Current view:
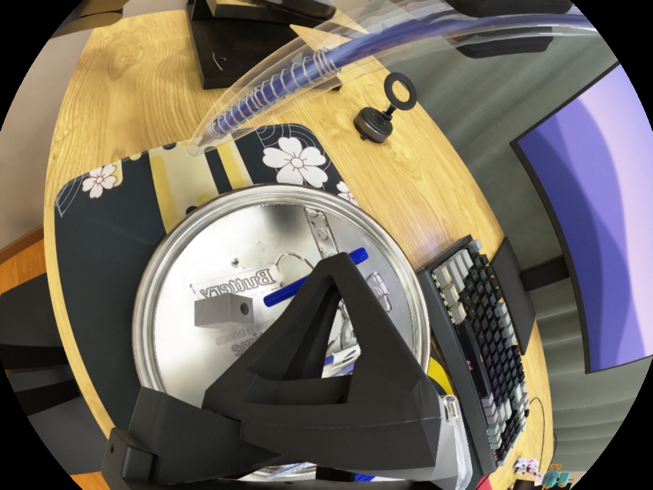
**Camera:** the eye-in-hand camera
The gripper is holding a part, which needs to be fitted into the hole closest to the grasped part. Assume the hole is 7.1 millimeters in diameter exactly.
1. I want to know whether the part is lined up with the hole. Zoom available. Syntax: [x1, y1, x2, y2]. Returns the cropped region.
[200, 250, 310, 360]
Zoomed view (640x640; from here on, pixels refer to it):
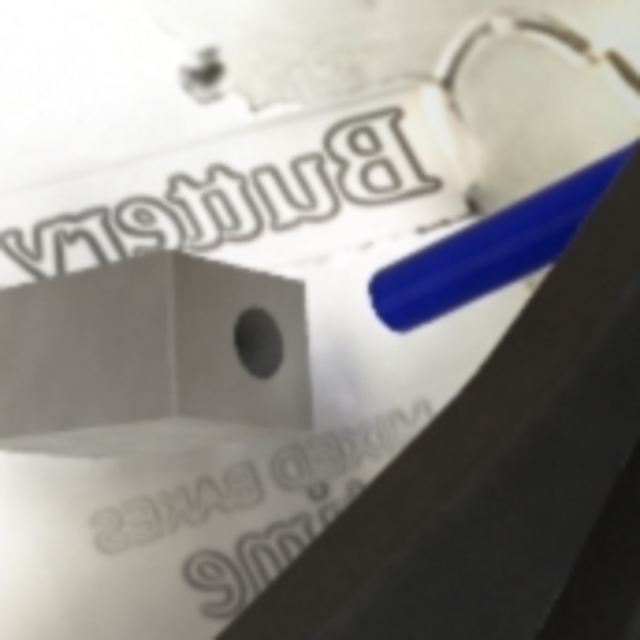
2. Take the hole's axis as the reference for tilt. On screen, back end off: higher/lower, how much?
Higher, 12.1°
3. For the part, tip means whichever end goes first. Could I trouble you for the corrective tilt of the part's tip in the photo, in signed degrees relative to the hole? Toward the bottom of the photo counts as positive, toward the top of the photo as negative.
-12.1°
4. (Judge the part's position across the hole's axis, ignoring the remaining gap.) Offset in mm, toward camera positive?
3.4 mm
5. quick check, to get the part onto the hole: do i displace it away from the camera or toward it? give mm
away from the camera, 3.4 mm
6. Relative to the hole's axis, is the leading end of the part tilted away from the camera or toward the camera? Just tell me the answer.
Toward
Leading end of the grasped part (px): (388, 303)
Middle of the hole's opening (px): (259, 342)
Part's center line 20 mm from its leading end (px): (577, 211)
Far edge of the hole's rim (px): (282, 338)
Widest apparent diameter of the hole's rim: 74 px
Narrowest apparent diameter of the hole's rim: 48 px
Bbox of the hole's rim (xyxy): [234, 306, 283, 379]
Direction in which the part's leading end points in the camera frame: [-0.86, 0.46, 0.20]
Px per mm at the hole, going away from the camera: 6.7
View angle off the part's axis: 59.6°
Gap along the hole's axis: 19.1 mm
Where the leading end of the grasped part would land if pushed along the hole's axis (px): (233, 334)
